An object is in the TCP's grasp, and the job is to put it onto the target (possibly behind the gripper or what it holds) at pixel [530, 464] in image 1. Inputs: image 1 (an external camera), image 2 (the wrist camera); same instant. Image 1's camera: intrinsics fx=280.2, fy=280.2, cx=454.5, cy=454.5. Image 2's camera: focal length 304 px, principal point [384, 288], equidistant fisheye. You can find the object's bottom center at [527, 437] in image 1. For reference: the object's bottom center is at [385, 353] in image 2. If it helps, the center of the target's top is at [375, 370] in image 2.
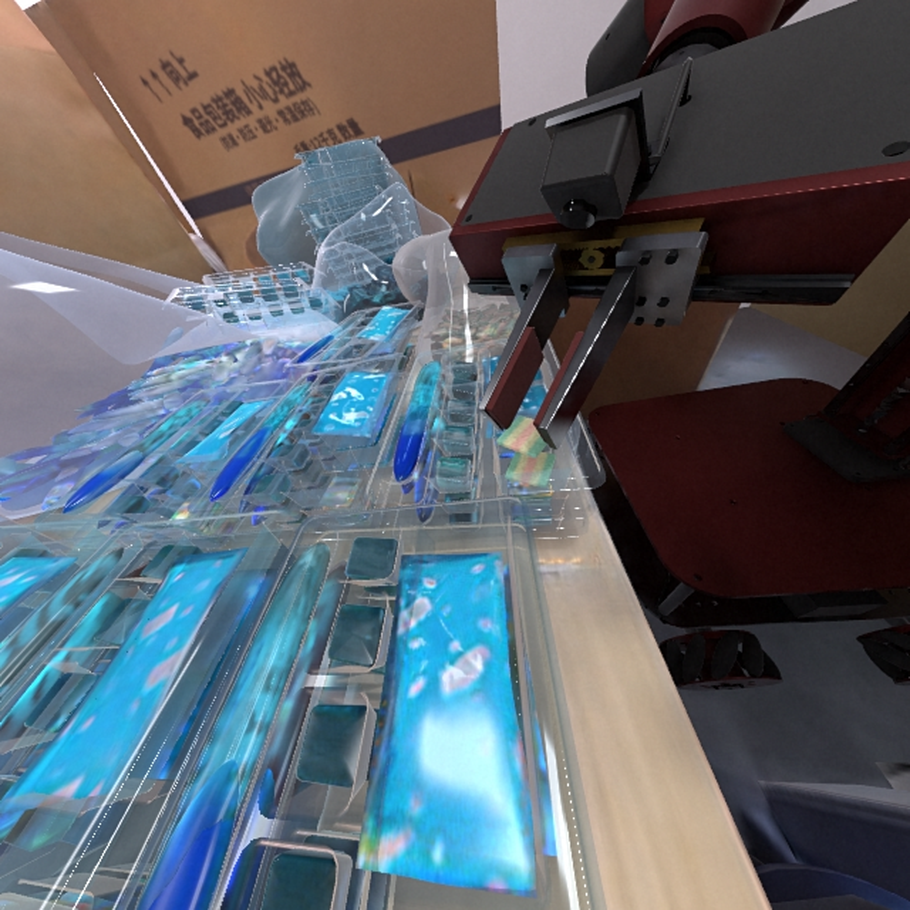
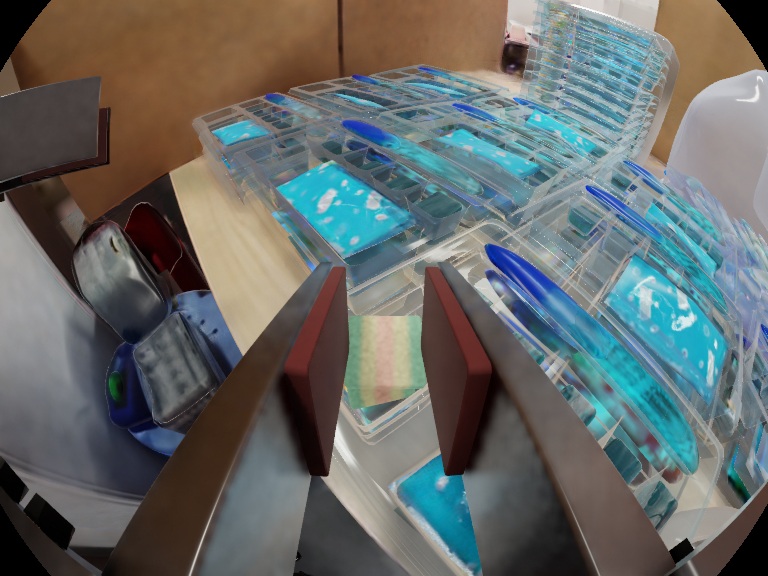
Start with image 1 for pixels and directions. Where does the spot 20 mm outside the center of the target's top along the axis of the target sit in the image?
[530, 435]

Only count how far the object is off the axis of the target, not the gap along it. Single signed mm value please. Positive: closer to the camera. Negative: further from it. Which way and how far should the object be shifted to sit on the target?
3

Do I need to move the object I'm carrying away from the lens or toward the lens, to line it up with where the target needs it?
I need to move it toward the lens.

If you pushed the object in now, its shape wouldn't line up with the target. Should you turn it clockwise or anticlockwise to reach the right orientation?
Turn it anticlockwise.

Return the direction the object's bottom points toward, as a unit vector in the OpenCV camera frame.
[0.20, 0.70, 0.69]

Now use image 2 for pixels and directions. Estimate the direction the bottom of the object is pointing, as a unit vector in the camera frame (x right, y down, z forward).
[-0.01, 0.63, 0.77]

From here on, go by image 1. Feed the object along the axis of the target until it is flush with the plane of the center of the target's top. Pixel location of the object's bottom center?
[527, 460]

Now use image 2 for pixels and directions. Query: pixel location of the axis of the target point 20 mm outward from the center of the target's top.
[374, 340]

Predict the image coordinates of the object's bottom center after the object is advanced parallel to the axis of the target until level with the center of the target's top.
[384, 375]

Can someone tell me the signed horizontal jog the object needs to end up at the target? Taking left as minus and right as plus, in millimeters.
-3 mm

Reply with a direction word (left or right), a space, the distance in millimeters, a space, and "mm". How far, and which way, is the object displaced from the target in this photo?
right 3 mm
